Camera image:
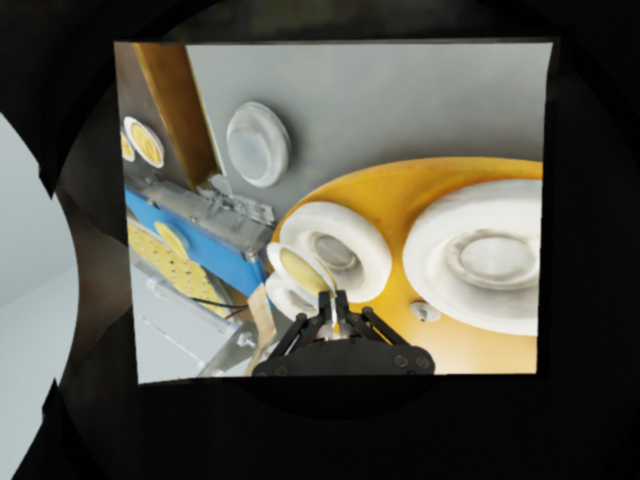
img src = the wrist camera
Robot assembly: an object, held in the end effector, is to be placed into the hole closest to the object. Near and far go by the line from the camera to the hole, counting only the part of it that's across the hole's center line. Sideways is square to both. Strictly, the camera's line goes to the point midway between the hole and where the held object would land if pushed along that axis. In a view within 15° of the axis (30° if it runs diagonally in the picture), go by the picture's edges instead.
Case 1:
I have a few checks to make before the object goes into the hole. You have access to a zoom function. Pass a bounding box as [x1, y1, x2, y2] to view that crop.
[230, 180, 390, 340]
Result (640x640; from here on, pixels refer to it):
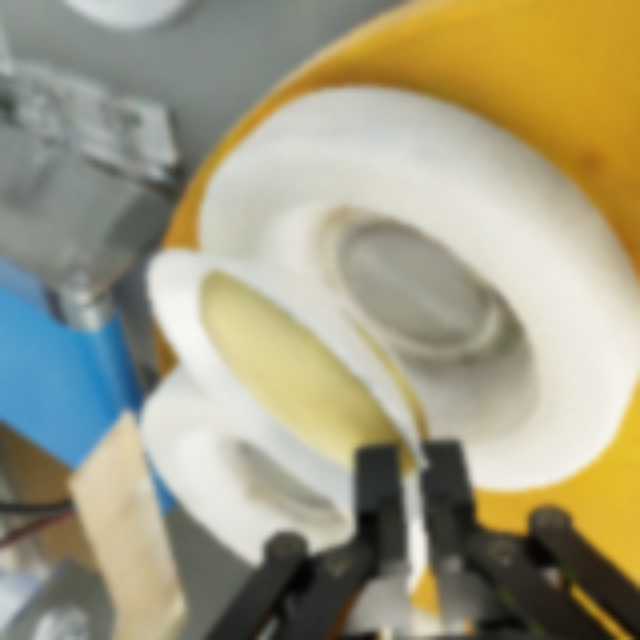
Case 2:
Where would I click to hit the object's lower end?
[325, 347]
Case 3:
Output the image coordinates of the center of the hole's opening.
[389, 334]
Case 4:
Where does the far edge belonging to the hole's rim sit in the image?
[338, 398]
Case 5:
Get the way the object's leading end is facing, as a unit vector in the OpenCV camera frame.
[0.61, -0.62, 0.49]
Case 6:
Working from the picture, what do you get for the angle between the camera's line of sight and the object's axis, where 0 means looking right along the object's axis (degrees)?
67 degrees
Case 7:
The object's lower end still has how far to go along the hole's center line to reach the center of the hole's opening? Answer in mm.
14 mm
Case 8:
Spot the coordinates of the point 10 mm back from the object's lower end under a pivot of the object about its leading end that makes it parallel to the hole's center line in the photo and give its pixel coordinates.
[299, 380]
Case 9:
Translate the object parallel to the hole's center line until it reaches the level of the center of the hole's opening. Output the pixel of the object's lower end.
[357, 305]
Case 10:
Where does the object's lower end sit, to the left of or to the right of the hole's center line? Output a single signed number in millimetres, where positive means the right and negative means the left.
-10
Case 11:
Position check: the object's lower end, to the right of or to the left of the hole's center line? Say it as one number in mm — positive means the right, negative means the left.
-10
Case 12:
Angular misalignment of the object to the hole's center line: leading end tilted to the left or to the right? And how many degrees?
right, 5 degrees
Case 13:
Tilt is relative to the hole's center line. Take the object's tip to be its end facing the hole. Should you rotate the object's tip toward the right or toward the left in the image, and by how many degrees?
Toward the left, 5°
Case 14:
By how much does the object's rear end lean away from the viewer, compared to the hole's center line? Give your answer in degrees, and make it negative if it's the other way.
9
